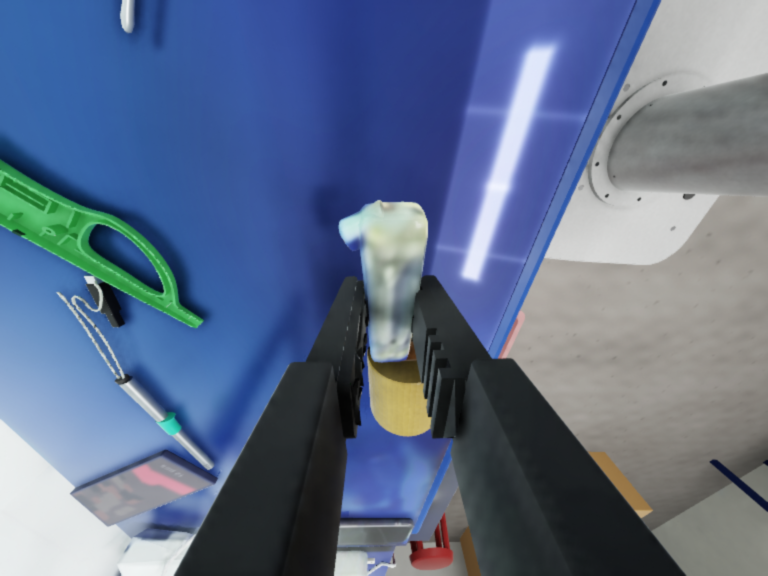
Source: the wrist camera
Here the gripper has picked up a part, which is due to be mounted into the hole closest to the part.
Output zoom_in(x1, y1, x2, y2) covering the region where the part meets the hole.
zoom_in(310, 200, 490, 380)
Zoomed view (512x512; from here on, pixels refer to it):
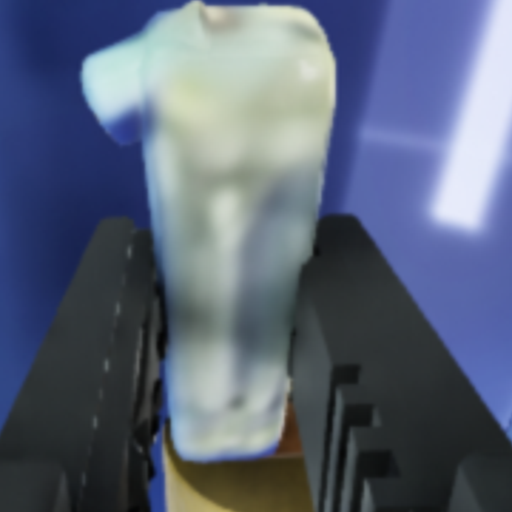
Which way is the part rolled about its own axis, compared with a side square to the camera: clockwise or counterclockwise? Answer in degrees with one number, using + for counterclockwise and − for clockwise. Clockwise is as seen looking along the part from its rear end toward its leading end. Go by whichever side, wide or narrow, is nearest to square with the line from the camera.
5
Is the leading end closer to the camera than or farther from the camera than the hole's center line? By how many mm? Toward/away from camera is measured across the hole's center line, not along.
3.6 mm closer
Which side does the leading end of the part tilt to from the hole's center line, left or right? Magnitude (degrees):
1 degree left
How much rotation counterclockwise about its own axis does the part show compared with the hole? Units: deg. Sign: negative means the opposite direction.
-1
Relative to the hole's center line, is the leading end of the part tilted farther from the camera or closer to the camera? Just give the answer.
farther
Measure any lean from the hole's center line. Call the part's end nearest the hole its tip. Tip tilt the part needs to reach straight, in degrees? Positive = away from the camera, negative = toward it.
-19°
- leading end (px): (225, 437)
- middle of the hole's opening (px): (275, 427)
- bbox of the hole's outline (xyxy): [219, 401, 337, 456]
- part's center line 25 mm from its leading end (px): (227, 331)
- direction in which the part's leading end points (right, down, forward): [0.01, 0.69, 0.72]
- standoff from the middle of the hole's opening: 1.1 mm
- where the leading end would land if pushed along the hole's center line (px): (225, 443)
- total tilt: 19 degrees
